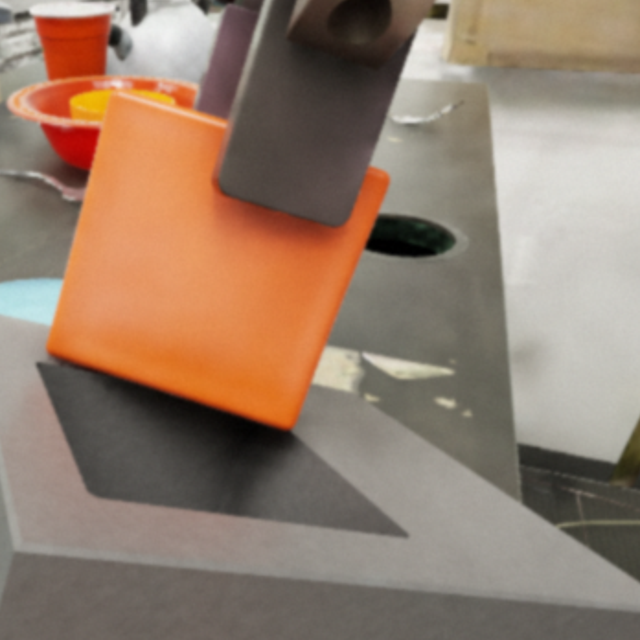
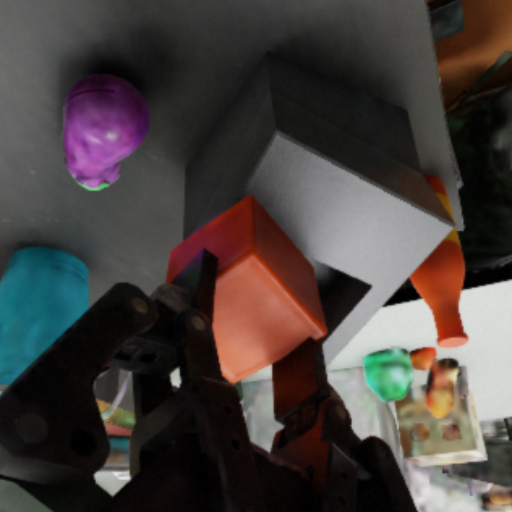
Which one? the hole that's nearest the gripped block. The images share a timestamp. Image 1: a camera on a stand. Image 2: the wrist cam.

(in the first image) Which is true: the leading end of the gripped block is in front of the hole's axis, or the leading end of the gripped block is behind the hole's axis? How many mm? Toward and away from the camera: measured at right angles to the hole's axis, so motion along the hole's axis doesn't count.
38 mm behind

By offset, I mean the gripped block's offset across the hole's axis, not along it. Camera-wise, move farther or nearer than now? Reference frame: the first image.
Nearer

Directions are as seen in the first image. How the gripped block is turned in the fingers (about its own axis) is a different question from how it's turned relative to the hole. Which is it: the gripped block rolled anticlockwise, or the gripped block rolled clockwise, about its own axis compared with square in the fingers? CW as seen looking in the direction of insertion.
clockwise

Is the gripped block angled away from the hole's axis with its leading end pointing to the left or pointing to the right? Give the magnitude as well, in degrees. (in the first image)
0°

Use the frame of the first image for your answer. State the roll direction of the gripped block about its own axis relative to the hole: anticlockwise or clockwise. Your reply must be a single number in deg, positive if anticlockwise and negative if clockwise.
-24
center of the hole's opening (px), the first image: (200, 439)
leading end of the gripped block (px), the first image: (176, 366)
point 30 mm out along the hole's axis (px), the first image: (265, 250)
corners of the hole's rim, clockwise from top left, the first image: (32, 360), (263, 406), (414, 539), (90, 496)
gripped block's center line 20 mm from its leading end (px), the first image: (206, 273)
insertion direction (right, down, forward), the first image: [-0.29, 0.92, 0.28]
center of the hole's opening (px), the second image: (302, 302)
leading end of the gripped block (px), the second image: (242, 258)
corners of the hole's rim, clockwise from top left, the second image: (285, 245), (373, 286), (317, 350), (235, 317)
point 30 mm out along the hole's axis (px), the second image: (309, 345)
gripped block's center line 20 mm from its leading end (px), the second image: (241, 285)
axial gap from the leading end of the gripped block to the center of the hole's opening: 1 mm
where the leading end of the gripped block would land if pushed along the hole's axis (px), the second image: (242, 257)
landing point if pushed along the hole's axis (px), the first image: (175, 369)

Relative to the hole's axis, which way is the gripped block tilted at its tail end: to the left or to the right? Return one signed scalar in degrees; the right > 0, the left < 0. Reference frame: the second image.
-1
